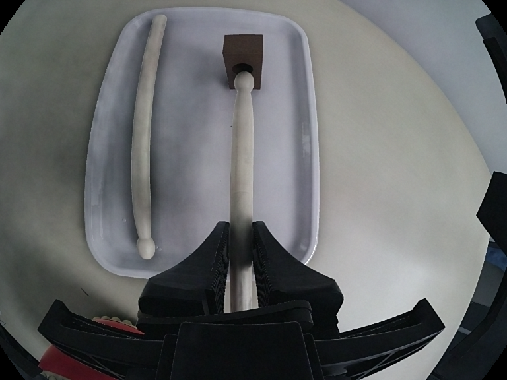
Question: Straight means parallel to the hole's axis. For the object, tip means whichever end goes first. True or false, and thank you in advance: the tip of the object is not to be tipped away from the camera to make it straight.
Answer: True
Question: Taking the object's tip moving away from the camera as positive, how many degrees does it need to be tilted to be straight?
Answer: -4°
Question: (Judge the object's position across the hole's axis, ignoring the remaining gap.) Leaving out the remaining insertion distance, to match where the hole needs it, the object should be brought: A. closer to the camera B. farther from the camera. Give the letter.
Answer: A
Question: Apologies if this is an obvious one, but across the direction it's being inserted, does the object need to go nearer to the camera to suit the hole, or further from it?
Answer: nearer
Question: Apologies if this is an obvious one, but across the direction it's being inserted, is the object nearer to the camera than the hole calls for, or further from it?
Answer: further
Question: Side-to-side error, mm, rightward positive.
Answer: 2 mm
